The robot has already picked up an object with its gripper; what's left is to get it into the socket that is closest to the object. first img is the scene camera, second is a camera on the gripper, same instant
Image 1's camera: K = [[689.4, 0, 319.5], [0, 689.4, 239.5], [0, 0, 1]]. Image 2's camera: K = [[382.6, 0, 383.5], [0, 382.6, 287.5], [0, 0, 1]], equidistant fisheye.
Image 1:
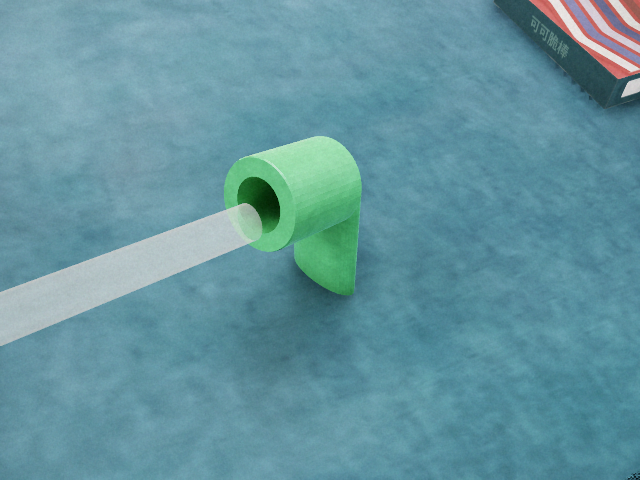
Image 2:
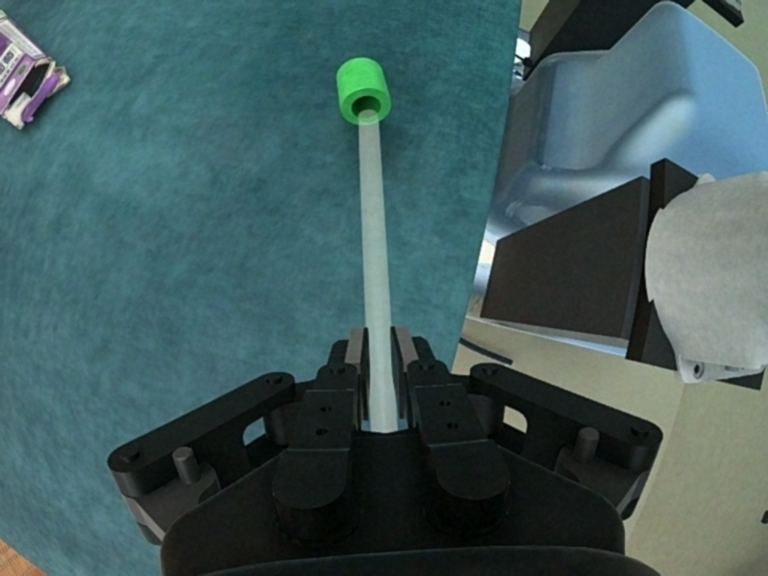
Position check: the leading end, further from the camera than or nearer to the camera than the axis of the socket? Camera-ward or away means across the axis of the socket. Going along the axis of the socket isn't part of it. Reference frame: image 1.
further

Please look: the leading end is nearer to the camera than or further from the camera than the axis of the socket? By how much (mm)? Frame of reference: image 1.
3 mm further

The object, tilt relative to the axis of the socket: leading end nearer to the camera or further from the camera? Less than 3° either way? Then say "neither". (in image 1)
nearer

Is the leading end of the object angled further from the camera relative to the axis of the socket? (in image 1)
no

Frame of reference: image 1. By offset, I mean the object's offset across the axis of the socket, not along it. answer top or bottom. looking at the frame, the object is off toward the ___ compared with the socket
bottom

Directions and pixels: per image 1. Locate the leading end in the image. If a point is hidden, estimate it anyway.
(249, 222)

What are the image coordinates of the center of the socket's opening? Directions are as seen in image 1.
(258, 205)

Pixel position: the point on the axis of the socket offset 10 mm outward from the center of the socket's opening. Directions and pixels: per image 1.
(232, 214)

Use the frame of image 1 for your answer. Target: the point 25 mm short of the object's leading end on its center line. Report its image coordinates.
(174, 251)

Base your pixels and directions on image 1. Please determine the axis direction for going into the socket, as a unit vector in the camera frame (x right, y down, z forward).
[0.62, -0.29, 0.73]

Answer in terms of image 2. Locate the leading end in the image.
(368, 116)

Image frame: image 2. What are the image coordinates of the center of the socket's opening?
(366, 107)

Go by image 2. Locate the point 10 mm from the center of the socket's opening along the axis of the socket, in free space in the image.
(368, 118)

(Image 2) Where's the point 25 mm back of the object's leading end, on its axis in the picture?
(369, 151)

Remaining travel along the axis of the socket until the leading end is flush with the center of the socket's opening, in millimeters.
3 mm

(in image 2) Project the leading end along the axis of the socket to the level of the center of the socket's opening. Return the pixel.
(367, 112)

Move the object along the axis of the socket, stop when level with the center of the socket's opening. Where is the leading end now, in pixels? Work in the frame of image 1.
(256, 219)
